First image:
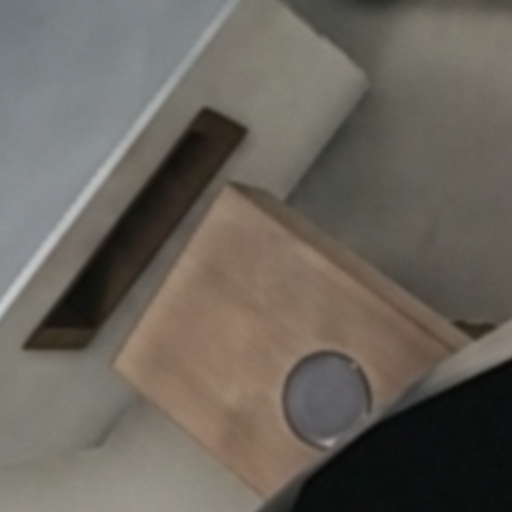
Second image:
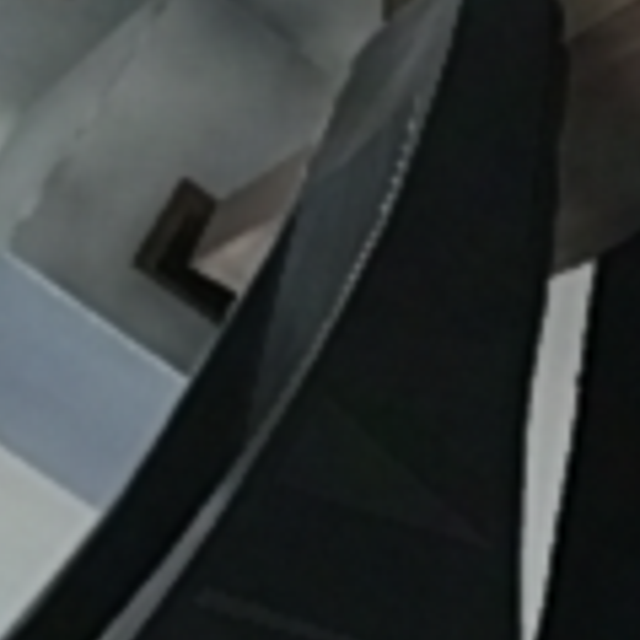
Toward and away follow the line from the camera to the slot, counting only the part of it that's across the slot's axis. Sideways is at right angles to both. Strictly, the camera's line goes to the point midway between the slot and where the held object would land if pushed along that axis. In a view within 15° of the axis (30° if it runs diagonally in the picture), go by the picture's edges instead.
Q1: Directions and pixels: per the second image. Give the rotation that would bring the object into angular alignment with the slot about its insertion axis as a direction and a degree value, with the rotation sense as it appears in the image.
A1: clockwise 5.0 deg
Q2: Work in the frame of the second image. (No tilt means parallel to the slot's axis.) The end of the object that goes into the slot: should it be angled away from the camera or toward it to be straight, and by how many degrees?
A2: Toward the camera, 5.3°
